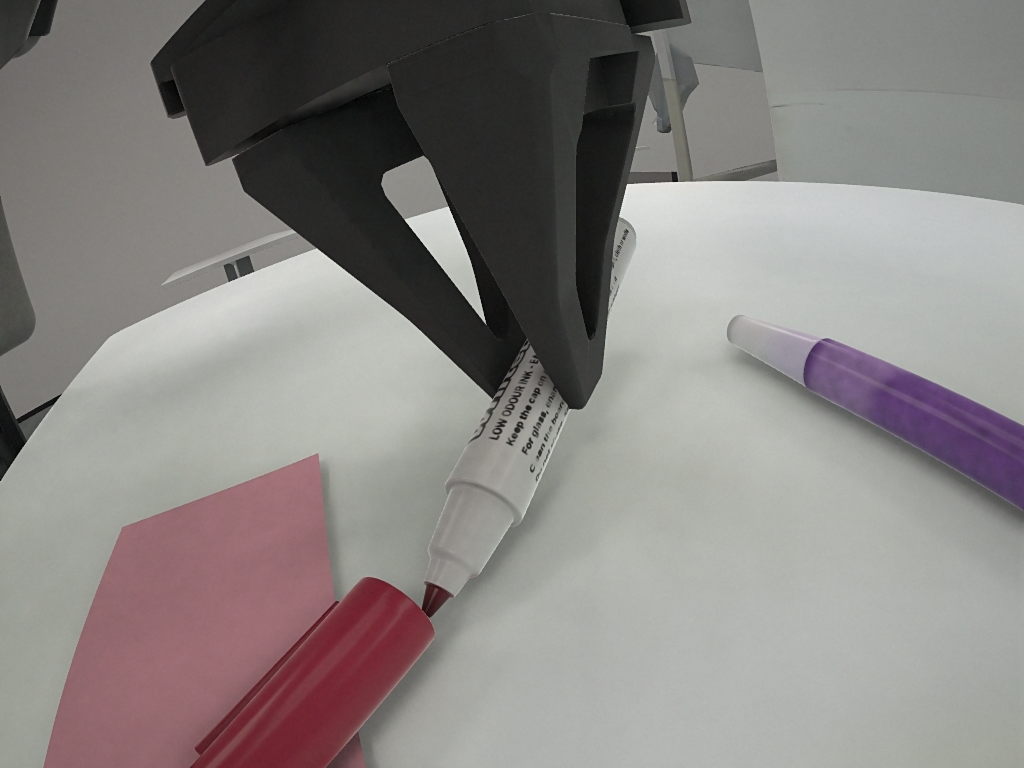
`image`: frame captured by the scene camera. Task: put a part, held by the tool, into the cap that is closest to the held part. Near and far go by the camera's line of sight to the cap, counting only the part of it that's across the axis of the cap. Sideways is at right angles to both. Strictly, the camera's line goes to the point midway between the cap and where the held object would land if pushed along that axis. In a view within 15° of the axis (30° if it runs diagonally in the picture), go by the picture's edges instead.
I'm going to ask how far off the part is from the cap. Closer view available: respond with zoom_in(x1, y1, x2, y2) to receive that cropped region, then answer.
zoom_in(290, 470, 560, 740)
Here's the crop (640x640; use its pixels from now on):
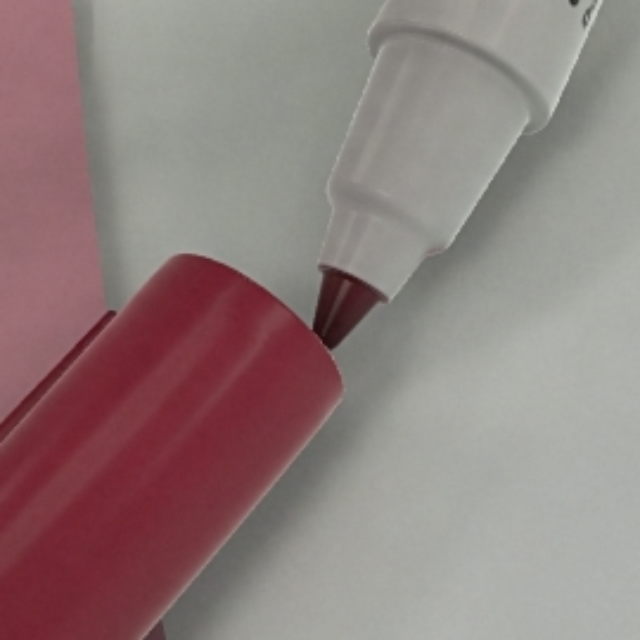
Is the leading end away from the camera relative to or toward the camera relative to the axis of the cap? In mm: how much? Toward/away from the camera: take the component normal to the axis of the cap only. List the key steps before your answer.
Leading end at (316, 355), cap at (253, 331)
Gap along the axis ≈ 2.9 mm
Pushed straight in, it lands at (294, 383)
Its miss has a component of 15.6 px away from the camera
Scale that way ≈ 4.85 px/mm
Offset = 15.6 / 4.85 = 3.2 mm
So: away, 3.2 mm
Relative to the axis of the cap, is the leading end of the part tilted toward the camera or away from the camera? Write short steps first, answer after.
Leading end at (316, 355)
30 mm back along its center line: (479, 34)
If it were straight, that would be at (511, 103)
The difference has a component of 47.6 px toward the camera
At about 7.22 px/mm, that's 47.6 / 7.22 = 6.6 mm
Its back end leans asin(6.6 / 30) = 13° that way, so its leading end points away from the camera
So: away
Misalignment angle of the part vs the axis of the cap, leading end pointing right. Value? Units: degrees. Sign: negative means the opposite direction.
11
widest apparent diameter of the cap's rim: 196 px
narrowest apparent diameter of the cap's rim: 69 px
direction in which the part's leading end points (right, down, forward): [-0.38, 0.70, -0.60]
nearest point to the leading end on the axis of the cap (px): (276, 303)
